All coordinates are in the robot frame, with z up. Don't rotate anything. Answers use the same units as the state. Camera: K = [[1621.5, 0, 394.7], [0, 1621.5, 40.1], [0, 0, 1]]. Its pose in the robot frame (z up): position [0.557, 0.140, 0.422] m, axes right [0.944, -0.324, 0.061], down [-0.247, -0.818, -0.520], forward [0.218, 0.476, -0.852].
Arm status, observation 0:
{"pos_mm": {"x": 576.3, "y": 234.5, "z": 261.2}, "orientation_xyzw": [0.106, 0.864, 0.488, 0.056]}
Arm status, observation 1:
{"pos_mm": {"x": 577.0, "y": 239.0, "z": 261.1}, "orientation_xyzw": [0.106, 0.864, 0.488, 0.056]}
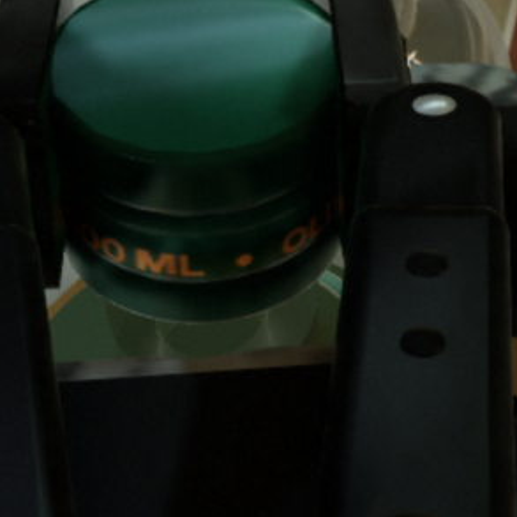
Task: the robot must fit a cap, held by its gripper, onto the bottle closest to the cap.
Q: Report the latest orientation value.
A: [0.106, 0.864, 0.488, 0.056]

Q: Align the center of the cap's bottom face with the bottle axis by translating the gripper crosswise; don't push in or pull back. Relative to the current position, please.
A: {"x": 0.1, "y": 0.1, "z": 0.0}

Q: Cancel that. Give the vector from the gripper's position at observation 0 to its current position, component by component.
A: {"x": 0.7, "y": 4.5, "z": -0.1}

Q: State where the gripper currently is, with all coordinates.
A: {"x": 577.0, "y": 239.0, "z": 261.1}
